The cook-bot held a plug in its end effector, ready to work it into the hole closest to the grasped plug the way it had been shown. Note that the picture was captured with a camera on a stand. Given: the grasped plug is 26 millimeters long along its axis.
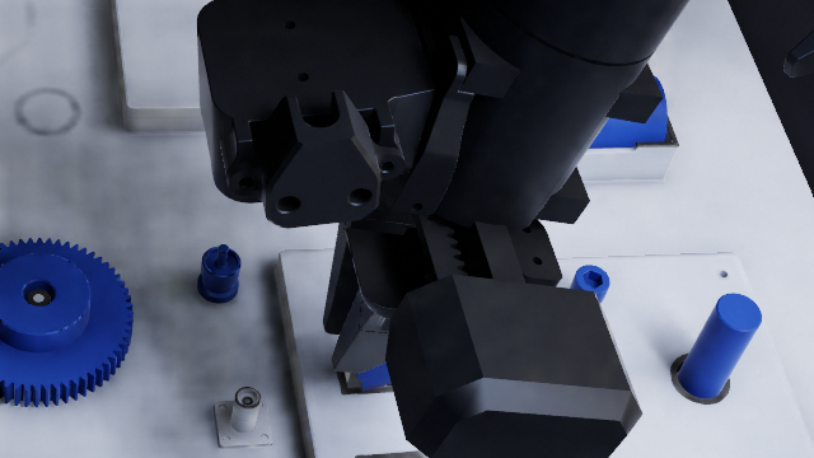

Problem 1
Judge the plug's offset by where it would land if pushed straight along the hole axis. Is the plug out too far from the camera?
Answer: No

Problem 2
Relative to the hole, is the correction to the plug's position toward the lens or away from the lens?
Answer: Away from the lens

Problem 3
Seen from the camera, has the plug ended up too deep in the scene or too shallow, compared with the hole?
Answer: Too shallow

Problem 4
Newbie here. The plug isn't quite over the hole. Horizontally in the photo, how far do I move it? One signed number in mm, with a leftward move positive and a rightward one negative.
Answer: +3.4 mm

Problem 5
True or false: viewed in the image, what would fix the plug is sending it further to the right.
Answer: False

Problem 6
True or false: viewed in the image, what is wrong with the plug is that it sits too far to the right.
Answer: True

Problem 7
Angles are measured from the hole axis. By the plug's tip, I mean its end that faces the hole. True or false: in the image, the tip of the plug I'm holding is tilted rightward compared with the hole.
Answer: True

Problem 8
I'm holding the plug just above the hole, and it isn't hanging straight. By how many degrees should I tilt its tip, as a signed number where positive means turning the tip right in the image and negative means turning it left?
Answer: -10°
